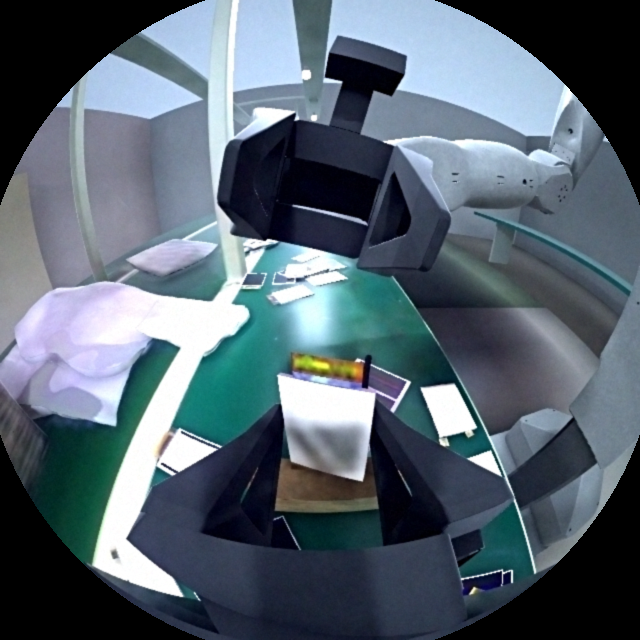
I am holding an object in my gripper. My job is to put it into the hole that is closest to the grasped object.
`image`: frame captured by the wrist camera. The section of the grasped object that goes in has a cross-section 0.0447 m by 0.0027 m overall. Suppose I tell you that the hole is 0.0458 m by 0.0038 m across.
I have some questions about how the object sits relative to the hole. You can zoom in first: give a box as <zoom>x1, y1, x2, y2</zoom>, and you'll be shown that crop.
<zoom>230, 340, 410, 520</zoom>
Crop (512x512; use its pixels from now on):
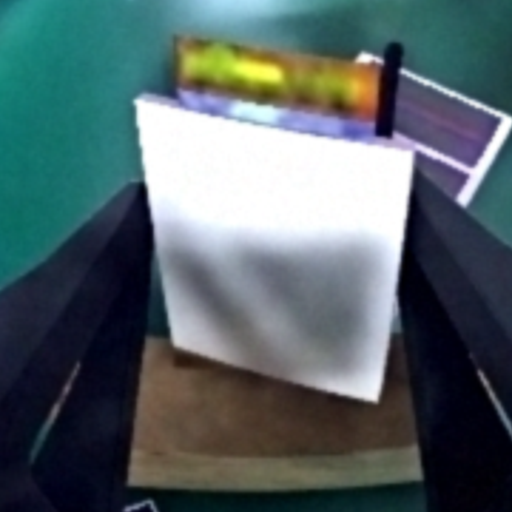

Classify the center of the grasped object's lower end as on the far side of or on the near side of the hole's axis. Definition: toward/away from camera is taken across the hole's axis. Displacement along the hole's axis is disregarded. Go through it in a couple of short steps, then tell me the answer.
Lower end at (273, 372), hole at (277, 361)
Gap along the axis ≈ 8.2 mm
Pushed straight in, it lands at (273, 384)
Its miss has a component of 22.8 px to the near side
Scale that way ≈ 4.08 px/mm
Offset = 22.8 / 4.08 = 5.6 mm
=> near side

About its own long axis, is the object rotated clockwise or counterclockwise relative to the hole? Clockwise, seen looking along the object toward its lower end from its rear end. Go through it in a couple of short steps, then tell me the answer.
Across its lower end, its midline runs from (176, 341) to (379, 398)
Matched to the hole, that would run from (164, 371) to (381, 366)
So it's rolled about 22° clockwise
=> clockwise

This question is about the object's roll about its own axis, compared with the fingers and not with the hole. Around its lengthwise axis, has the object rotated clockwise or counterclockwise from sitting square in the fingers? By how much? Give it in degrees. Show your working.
Across its lower end, its midline runs from (176, 341) to (379, 398)
Square in the fingers, that would run from (165, 369) to (381, 367)
So it's rolled about 21° clockwise
=> 21 degrees clockwise

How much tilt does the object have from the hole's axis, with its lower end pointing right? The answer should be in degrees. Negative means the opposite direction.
1

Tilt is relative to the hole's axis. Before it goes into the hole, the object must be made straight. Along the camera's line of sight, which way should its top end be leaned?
Toward the camera

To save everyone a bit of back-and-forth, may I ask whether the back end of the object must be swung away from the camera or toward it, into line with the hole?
Toward

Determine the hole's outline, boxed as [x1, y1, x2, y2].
[172, 348, 382, 367]

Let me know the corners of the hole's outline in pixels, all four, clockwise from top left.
(173, 352), (380, 348), (382, 363), (172, 367)

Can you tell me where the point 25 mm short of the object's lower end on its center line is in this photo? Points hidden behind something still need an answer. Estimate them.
(272, 295)

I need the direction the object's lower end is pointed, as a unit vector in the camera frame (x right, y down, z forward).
[0.02, 0.95, 0.31]

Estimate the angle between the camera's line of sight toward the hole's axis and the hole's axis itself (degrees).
21
